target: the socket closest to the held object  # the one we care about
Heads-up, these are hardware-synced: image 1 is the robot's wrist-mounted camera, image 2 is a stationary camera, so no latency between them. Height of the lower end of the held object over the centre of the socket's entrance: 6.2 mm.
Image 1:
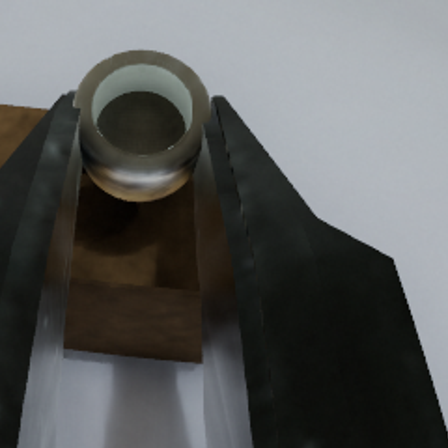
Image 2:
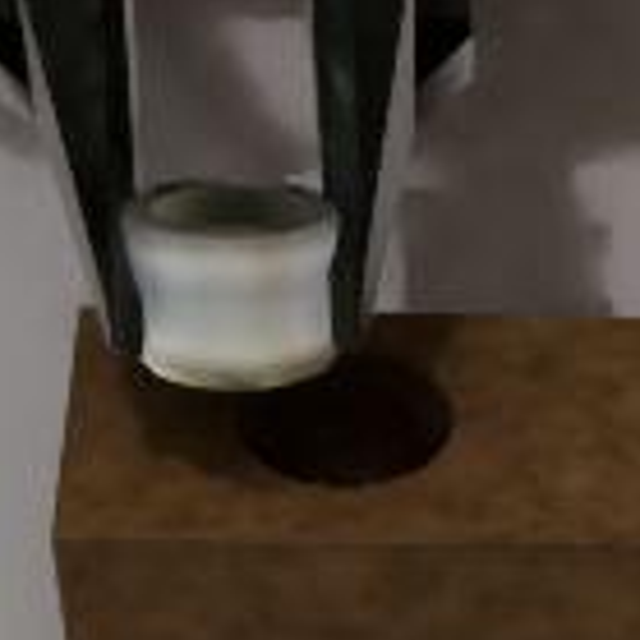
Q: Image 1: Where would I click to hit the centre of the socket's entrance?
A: [80, 188]

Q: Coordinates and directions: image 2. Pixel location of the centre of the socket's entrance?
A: [345, 418]

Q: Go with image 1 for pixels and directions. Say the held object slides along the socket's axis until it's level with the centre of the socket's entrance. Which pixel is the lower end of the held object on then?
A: [137, 181]

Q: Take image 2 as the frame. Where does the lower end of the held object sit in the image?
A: [240, 366]

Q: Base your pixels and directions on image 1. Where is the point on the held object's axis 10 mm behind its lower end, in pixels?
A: [142, 114]

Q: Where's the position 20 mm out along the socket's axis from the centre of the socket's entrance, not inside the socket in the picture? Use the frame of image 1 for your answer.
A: [77, 72]

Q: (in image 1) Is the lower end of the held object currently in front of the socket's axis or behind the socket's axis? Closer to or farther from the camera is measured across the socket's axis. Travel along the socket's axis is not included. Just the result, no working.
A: Behind

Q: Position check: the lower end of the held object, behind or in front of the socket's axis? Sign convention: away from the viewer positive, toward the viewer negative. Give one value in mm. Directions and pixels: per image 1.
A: 1.5

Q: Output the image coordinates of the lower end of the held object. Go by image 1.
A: [139, 149]

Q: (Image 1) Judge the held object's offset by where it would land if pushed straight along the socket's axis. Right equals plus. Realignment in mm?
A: -7.2 mm

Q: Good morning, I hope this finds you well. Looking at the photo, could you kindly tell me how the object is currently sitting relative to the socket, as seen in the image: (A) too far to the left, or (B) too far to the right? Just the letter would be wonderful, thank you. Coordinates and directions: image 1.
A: B

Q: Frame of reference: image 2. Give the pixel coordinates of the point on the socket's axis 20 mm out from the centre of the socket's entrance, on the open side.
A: [330, 188]

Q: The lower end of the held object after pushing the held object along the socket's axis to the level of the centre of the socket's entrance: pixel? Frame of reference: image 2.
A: [246, 435]

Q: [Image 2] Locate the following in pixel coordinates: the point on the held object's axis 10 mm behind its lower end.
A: [231, 229]

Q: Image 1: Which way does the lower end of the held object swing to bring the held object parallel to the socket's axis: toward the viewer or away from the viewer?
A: Toward

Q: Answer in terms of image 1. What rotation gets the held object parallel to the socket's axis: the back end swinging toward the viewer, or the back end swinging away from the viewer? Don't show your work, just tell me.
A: Away
